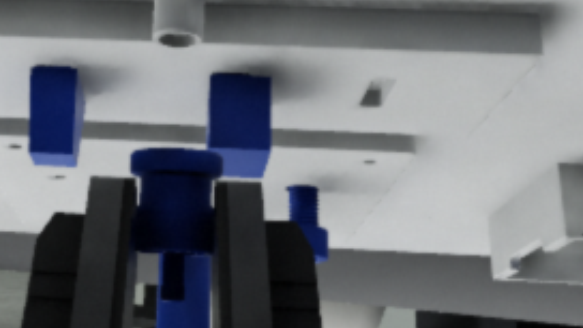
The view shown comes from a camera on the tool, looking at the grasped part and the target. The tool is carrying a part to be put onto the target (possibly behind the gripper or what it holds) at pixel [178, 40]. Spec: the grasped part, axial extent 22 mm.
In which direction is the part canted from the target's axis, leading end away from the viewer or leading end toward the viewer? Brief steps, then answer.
Leading end at [176, 153]
20 mm back along its center line: [173, 285]
If it were straight, that would be at [171, 283]
The difference has a component of 3.2 px away from the viewer
At about 1.07 px/mm, that's 3.2 / 1.07 = 3.0 mm
Its back end leans asin(3.0 / 20) = 9° that way, so its leading end points toward the viewer
Final answer: toward
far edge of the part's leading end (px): [176, 159]
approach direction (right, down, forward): [0.06, -0.92, 0.39]
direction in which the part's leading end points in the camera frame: [0.04, -0.97, 0.25]
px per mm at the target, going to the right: 6.1
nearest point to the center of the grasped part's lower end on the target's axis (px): [173, 153]
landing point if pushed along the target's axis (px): [181, 40]
